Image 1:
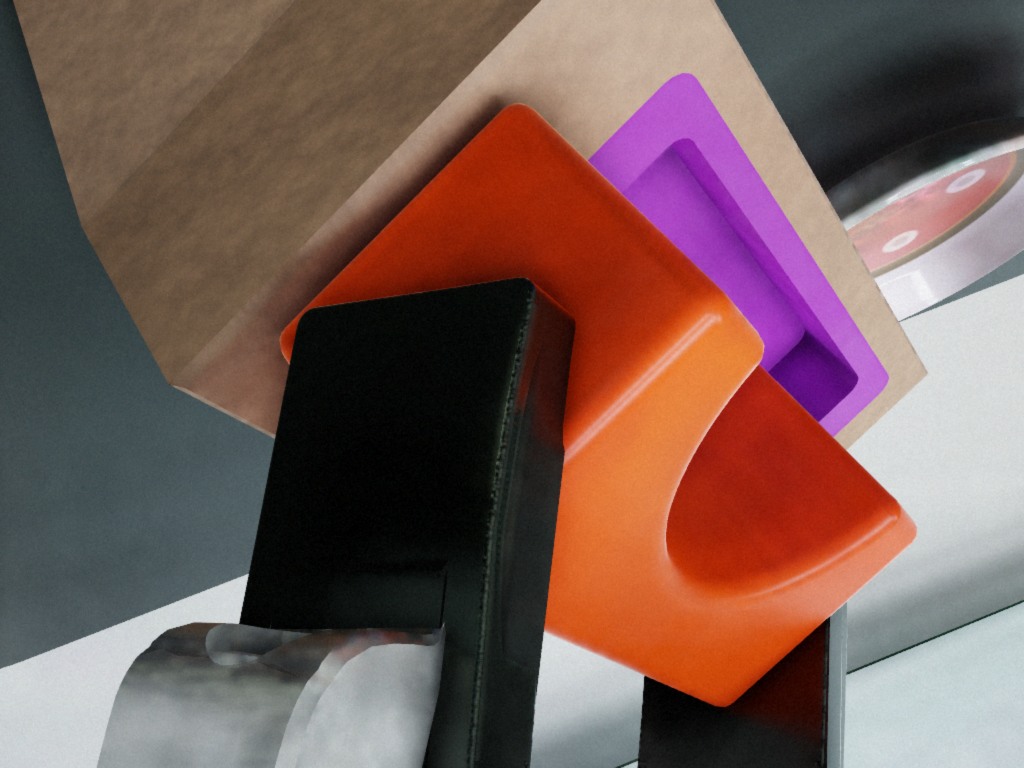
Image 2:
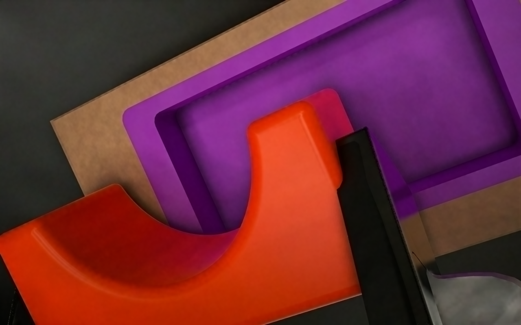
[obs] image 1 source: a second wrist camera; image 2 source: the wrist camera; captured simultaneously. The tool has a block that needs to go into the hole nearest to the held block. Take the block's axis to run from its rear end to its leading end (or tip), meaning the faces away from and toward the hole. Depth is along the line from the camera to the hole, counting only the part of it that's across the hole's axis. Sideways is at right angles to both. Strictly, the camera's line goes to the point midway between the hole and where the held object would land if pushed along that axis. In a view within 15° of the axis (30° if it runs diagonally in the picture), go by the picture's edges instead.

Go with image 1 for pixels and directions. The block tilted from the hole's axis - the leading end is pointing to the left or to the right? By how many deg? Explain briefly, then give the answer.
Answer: Leading end at (554, 353)
20 mm back along its center line: (666, 484)
If it were straight, that would be at (668, 483)
The difference has a component of 3.1 px to the left
At about 10.72 px/mm, that's 3.1 / 10.72 = 0.3 mm
Its rear end leans asin(0.3 / 20) = 1° that way, so its leading end points to the right
Answer: Right, 1°

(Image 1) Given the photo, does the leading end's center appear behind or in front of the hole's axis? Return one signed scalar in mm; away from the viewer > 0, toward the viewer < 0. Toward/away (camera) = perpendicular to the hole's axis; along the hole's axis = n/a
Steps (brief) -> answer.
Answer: Leading end at (554, 353), hole at (682, 381)
Gap along the axis ≈ 2.0 mm
Pushed straight in, it lands at (544, 342)
Its miss has a component of 122.2 px toward the viewer
Scale that way ≈ 5.03 px/mm
Offset = 122.2 / 5.03 = 24.3 mm
Answer: -24.3
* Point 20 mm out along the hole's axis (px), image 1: (791, 493)
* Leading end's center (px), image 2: (228, 210)
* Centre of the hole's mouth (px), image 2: (325, 131)
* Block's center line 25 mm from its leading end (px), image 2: (180, 252)
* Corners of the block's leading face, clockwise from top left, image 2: (84, 196), (334, 84), (396, 225), (140, 314)
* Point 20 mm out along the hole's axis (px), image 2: (306, 147)
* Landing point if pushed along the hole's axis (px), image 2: (231, 207)

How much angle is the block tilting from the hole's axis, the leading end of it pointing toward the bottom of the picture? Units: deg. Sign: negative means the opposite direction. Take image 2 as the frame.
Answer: -1
